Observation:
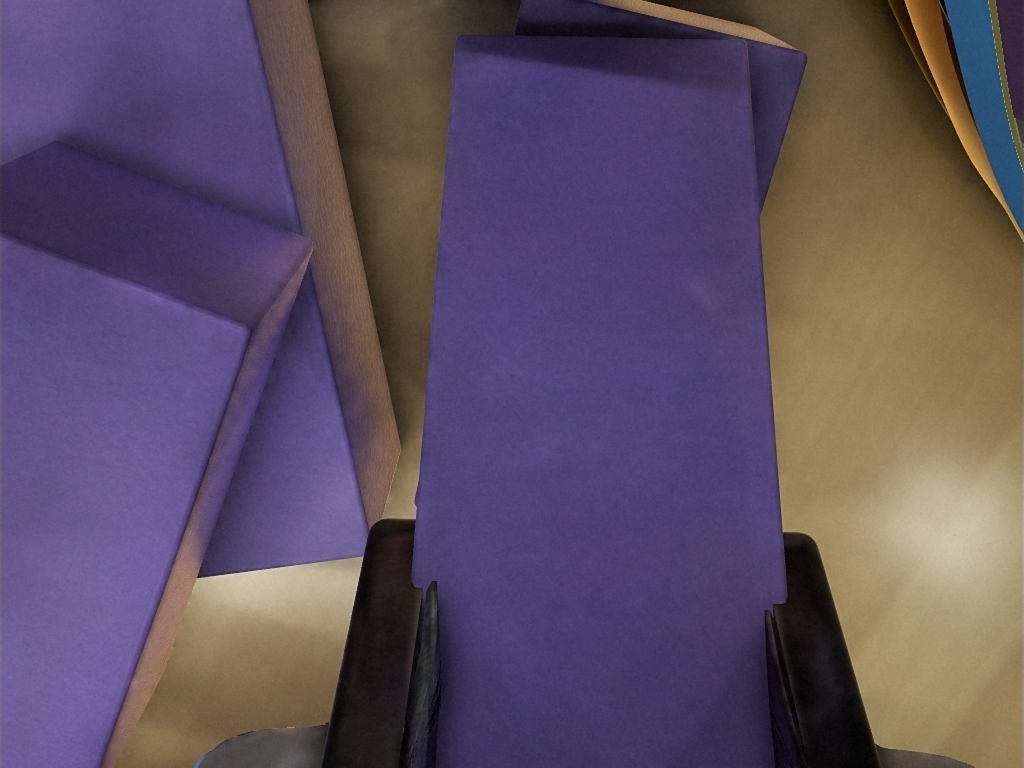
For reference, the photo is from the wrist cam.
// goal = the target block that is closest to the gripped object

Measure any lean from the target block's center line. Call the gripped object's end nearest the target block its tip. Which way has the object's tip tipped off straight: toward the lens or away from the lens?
Away from the lens, by 4.8°.
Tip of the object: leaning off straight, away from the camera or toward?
Away
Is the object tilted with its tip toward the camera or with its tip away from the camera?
It's tilted 4.8° with its tip away from the camera.
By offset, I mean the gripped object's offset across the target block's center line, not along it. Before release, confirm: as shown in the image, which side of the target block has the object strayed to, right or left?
Left
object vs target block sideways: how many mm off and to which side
1.6 mm, left
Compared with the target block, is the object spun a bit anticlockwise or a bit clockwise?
anticlockwise
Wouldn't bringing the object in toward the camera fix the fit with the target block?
Yes
